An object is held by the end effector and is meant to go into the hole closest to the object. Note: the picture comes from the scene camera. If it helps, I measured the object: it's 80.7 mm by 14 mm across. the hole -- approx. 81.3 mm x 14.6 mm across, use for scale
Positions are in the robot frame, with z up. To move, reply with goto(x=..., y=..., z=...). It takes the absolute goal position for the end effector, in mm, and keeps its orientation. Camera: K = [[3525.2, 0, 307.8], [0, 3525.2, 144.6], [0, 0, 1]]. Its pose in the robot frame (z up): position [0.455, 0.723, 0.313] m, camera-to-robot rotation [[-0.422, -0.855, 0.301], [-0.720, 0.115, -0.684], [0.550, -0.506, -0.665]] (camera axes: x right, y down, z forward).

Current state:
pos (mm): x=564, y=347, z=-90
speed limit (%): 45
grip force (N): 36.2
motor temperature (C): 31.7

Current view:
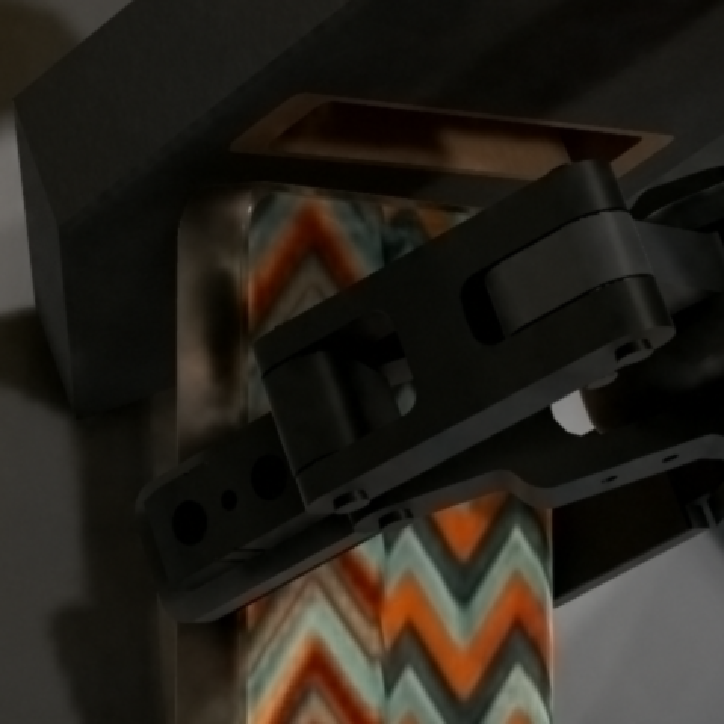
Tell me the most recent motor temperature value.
31.7 C
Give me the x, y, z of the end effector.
x=564, y=347, z=-90
